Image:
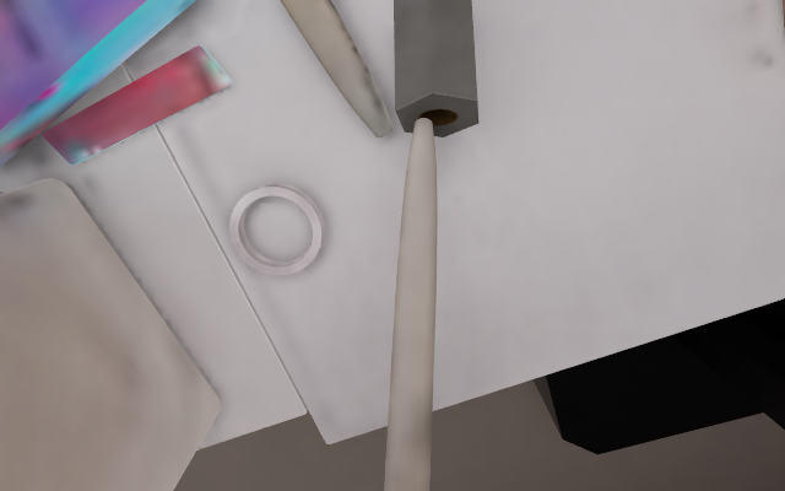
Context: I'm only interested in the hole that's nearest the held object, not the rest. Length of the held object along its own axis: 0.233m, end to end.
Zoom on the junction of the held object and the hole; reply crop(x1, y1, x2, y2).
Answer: crop(360, 90, 500, 230)
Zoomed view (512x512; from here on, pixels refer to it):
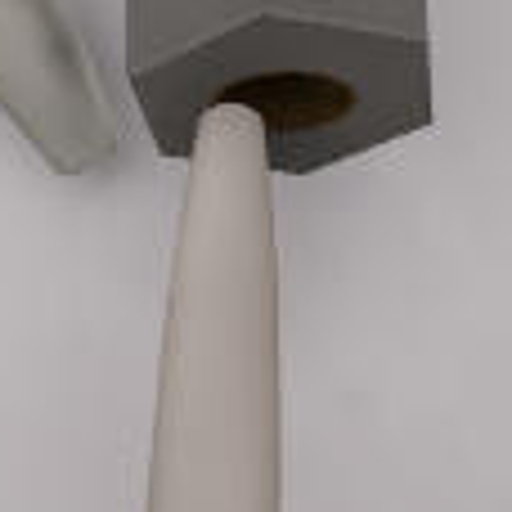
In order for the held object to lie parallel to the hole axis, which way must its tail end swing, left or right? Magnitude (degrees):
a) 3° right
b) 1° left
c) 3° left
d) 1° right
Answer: a
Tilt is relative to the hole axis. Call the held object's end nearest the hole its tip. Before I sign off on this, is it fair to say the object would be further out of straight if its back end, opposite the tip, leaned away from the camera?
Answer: No
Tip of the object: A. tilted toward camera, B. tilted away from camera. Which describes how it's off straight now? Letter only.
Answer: B
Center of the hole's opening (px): (284, 102)
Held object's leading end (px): (231, 112)
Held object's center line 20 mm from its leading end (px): (225, 262)
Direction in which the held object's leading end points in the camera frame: [0.06, -0.95, 0.32]
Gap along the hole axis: 1 mm
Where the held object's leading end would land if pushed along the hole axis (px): (231, 102)
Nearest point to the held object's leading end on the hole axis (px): (284, 112)
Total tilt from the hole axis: 7°
